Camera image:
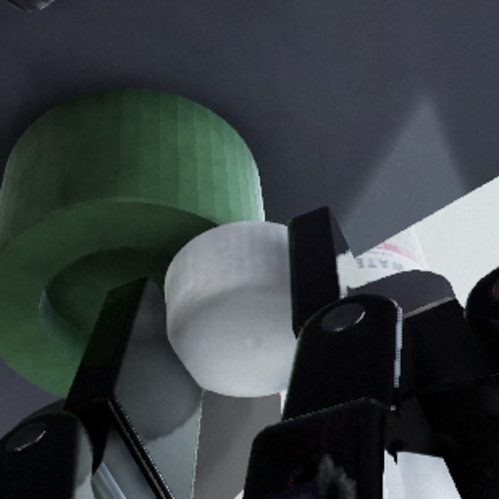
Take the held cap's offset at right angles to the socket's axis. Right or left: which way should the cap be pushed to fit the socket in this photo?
It should be pushed to the left.
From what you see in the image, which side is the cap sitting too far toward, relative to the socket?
The right
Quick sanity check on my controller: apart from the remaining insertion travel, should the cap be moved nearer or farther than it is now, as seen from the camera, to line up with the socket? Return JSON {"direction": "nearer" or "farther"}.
{"direction": "farther"}
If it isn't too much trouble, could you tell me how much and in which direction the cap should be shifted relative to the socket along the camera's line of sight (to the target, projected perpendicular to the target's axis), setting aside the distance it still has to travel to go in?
7.5 mm away from the camera
